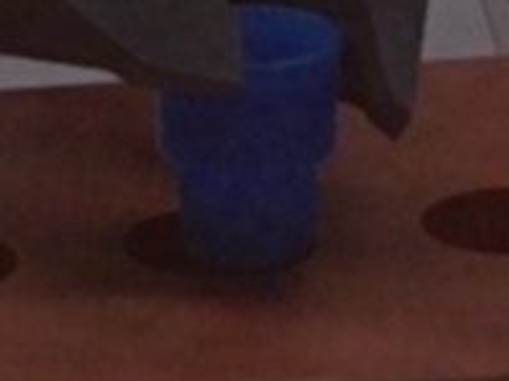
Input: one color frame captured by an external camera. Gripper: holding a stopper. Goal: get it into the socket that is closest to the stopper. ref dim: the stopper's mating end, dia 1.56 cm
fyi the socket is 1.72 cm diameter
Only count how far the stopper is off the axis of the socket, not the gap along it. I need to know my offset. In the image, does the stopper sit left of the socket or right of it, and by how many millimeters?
Right of it, 2.5 mm
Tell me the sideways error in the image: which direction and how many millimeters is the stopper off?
Right, 2.5 mm
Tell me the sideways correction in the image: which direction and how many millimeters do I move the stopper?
Left, 2.5 mm
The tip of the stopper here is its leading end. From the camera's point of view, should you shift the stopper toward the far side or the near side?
The far side
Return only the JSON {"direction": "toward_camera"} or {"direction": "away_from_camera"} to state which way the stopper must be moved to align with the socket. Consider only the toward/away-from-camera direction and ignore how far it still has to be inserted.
{"direction": "away_from_camera"}
